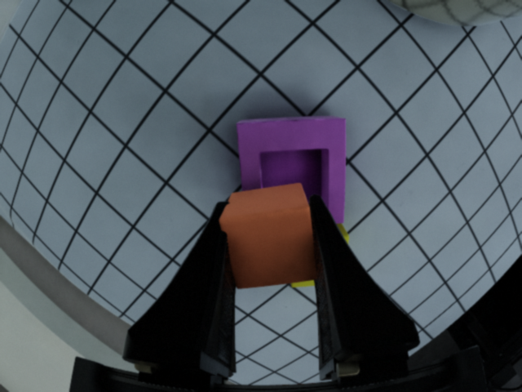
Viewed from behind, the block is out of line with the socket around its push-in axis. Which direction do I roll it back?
Clockwise
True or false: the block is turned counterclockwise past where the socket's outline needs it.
True
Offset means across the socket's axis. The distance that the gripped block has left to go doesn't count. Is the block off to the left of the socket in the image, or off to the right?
It's off to the left.
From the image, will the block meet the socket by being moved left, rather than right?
No
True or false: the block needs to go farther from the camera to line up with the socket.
False
